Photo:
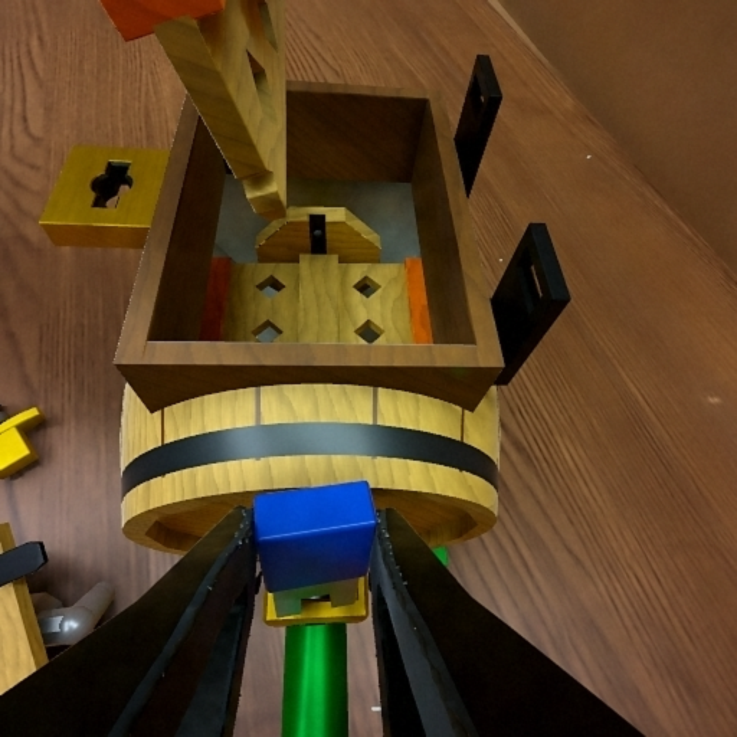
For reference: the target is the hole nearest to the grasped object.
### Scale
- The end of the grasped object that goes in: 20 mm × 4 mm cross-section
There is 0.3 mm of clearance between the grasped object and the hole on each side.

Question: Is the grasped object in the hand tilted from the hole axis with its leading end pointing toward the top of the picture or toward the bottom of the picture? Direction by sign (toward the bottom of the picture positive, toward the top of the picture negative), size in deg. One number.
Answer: 16

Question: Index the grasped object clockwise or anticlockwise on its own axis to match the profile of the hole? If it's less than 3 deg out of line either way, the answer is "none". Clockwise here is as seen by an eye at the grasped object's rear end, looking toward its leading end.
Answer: Clockwise

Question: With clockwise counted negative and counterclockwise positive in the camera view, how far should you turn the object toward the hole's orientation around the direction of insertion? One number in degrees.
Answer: -7°

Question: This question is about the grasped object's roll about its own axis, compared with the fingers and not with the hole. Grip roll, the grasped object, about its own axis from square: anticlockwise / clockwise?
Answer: Anticlockwise

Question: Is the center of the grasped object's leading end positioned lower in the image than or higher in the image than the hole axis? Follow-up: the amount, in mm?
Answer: Lower, 4.5 mm

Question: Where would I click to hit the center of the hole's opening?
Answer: [316, 588]

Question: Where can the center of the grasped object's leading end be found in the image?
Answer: [315, 607]

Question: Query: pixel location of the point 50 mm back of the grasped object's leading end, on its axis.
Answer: [315, 510]

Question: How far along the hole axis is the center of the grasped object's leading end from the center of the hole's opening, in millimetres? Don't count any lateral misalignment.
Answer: Unclear from nearly end-on: about 0 to 5 mm. A look from the side would settle it.

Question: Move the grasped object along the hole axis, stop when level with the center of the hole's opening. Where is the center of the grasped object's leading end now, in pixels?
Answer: [315, 607]
